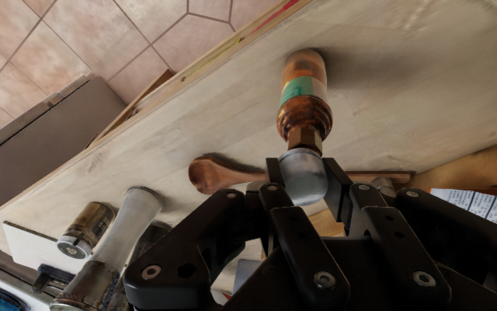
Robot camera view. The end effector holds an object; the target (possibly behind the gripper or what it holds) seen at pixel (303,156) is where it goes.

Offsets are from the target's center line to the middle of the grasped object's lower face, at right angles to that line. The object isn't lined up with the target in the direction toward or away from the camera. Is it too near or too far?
Too near

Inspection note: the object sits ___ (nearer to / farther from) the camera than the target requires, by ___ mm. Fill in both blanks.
Nearer to, 4 mm

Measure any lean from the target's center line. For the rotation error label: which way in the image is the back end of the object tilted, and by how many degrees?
Right, 10°

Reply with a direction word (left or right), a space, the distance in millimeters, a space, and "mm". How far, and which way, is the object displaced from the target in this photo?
left 3 mm

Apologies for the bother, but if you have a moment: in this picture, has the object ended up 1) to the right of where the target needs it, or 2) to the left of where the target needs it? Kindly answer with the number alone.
2

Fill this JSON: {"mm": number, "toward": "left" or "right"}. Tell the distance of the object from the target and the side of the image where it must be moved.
{"mm": 3, "toward": "right"}
